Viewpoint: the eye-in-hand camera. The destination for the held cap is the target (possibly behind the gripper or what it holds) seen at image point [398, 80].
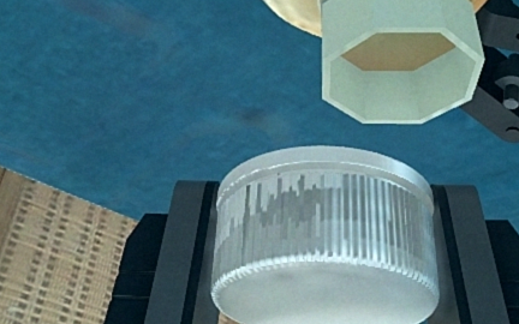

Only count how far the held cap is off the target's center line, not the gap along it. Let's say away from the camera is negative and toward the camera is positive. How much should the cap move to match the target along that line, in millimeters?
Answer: +3.5 mm
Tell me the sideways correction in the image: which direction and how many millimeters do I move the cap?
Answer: Right, 14.5 mm
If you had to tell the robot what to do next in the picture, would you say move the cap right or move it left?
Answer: I'd say move it right.
